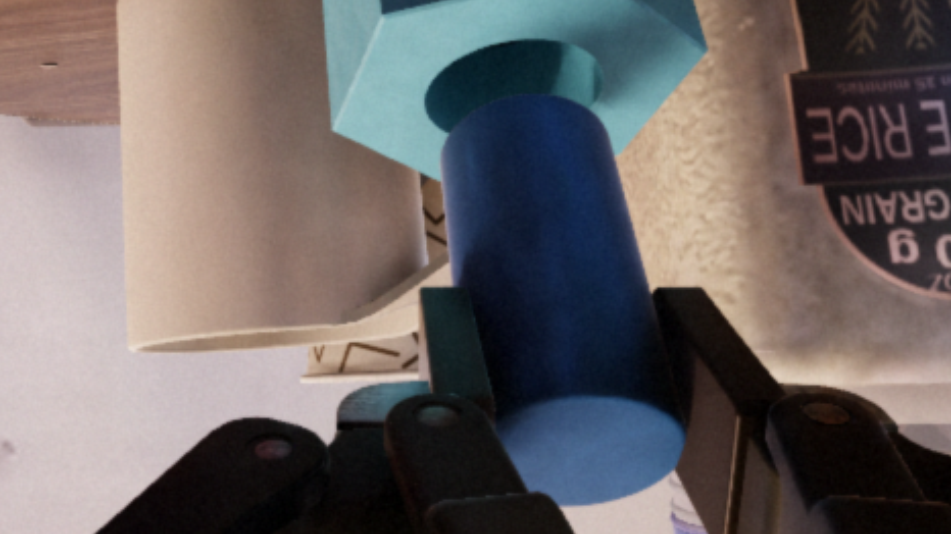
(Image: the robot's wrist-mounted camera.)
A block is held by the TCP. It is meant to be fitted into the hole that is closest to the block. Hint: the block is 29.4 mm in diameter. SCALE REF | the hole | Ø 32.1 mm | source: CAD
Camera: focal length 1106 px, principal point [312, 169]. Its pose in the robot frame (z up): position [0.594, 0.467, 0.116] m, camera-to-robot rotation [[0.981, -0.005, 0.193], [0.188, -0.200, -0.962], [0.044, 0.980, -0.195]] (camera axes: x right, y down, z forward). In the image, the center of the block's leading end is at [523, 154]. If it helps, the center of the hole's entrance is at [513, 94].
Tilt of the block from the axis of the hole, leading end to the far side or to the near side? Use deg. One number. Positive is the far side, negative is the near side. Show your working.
If it were straight, the block would be seen about 59° from end-on
It's seen about 45° from end-on
Its tail end leans 59 - 45 = 14° to the near side, so its leading end points to the far side
=> +14

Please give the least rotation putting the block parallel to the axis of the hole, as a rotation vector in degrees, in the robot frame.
[13, 6, -1]

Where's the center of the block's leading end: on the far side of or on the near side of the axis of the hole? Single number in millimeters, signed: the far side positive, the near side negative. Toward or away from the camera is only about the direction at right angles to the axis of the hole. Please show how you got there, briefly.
Leading end at [523, 154], hole at [513, 94]
Gap along the axis ≈ 12.8 mm
Pushed straight in, it lands at [513, 95]
Its miss has a component of 0.7 px to the far side
Scale that way ≈ 3.09 px/mm
Offset = 0.7 / 3.09 = 0.2 mm
=> +0.2

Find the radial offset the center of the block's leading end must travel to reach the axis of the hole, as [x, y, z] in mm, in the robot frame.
[-0.1, 0.2, -0.1]
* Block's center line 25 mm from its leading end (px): [543, 264]
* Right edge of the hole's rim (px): [603, 77]
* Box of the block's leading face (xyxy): [439, 90, 610, 212]
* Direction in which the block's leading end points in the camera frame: [0.01, -0.70, 0.71]
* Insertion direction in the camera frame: [-0.05, -0.85, 0.52]
